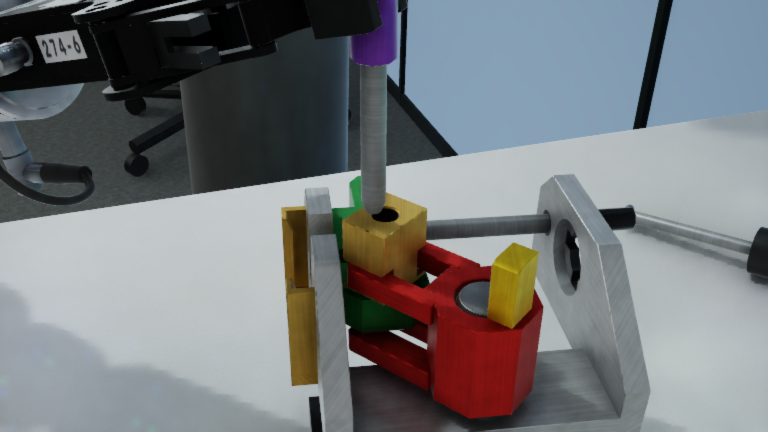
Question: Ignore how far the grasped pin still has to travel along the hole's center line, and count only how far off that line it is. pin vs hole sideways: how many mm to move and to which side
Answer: 3.9 mm, right
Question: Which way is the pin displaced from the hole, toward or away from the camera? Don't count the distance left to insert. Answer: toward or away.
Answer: toward
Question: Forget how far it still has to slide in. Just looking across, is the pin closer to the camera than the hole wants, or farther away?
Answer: closer
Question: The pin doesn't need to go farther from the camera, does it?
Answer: Yes, it does.
